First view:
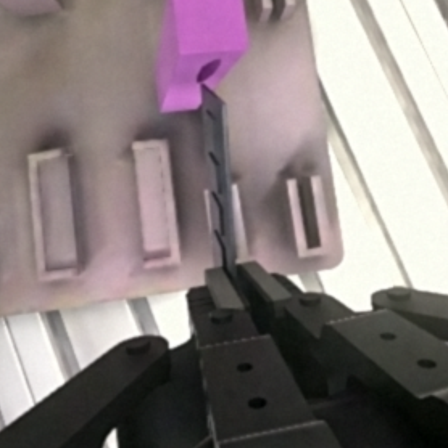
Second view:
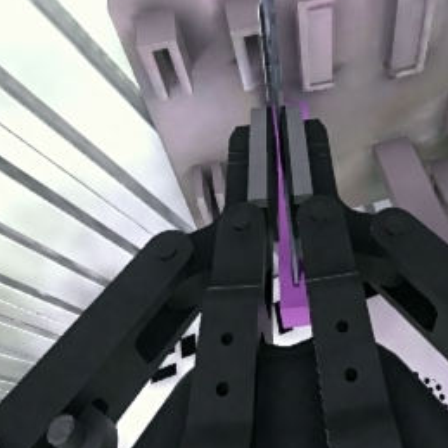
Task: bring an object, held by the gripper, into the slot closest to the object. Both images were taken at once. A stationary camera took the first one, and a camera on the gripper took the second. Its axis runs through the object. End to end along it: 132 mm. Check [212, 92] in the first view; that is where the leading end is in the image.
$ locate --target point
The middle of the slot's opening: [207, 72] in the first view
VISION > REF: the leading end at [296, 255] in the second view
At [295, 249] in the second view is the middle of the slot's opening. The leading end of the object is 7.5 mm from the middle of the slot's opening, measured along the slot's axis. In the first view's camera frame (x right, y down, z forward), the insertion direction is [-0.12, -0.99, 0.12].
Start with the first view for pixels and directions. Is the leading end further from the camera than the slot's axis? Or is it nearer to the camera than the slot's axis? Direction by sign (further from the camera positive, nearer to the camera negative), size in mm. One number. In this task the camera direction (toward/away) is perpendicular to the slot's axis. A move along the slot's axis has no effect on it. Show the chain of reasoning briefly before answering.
The first view: leading end at [212, 92], slot at [207, 72]
The second view: leading end at [296, 255], slot at [295, 249]
Let g be the gap along the axis, d the offset away from the first view's camera, and s the offset to the right in the first view
s ≈ 0.7 mm
In the first view it looks 6.1 mm out along the axis: 0.98 g + 0.21 d = 6.1
In the second view it looks -2.4 mm out along the axis: 0.42 g + 0.9 d - 0.11 s = -2.4
Solving: g = 7.5 mm, d = -6.1 mm
Answer: -6.1

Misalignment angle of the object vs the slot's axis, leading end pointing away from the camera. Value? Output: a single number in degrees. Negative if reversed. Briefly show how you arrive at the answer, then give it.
If it were straight, the object would be seen about 81° from end-on
It's seen about 102° from end-on
Its rear end leans 102 - 81 = 21° further from the camera, so its leading end points nearer to the camera
Answer: -21

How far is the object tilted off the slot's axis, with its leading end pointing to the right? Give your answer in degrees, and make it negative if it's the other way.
+3
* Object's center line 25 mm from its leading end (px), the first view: [217, 172]
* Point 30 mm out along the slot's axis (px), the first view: [219, 169]
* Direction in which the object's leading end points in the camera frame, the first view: [-0.06, -0.96, -0.26]
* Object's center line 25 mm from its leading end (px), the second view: [290, 205]
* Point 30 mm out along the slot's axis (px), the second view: [291, 213]
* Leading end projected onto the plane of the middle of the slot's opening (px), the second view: [297, 263]
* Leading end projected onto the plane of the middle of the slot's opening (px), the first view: [208, 67]

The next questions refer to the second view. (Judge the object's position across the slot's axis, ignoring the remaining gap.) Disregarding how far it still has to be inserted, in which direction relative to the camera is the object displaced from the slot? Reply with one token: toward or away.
toward

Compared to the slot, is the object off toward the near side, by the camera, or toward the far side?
Toward the near side, 6.2 mm.
